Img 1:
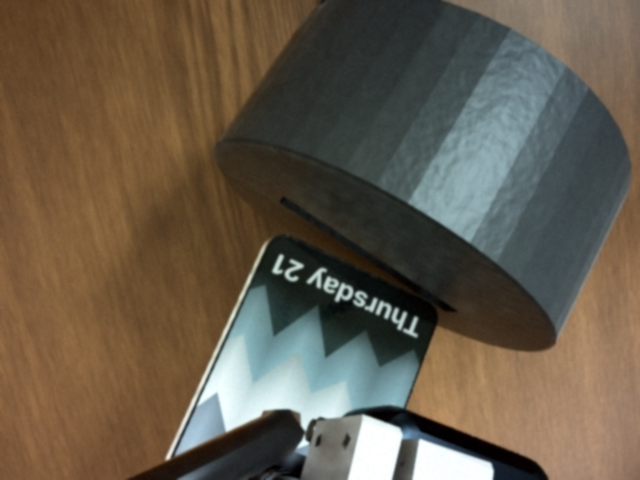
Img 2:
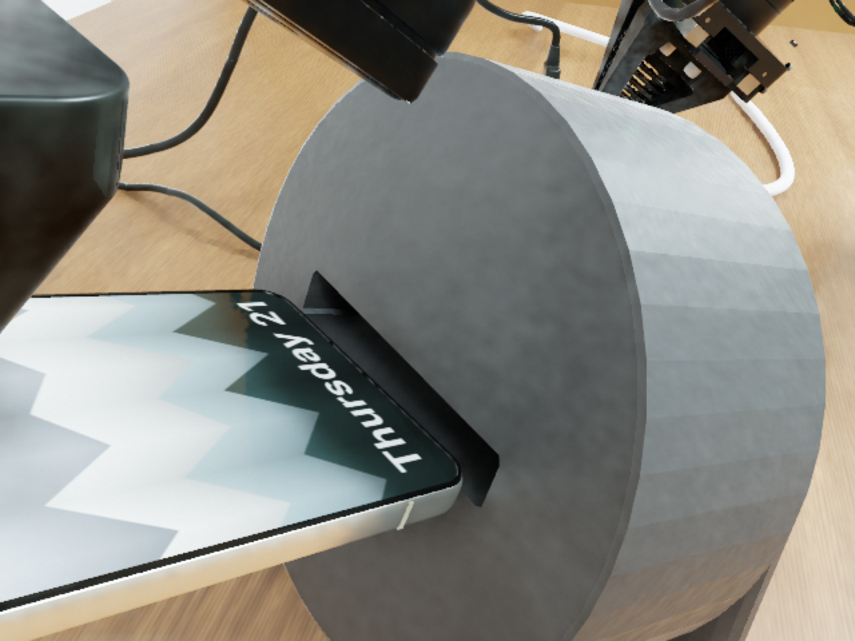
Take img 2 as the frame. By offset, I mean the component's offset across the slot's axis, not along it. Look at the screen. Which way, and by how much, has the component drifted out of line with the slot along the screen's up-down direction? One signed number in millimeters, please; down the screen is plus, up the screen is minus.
+3 mm

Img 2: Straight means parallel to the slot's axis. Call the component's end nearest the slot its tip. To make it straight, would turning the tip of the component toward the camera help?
Yes

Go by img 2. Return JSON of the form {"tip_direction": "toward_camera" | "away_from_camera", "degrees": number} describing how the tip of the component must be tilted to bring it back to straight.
{"tip_direction": "toward_camera", "degrees": 6.8}

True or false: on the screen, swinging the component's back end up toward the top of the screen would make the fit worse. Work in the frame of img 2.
False

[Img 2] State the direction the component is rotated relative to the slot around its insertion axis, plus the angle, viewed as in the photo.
clockwise, 2.2°

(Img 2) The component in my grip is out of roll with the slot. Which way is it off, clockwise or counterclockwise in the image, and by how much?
Clockwise, by 2.2°.

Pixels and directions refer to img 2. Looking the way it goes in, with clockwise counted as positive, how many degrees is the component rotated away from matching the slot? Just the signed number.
+2.2

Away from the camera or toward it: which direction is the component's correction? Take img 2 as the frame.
Toward the camera.
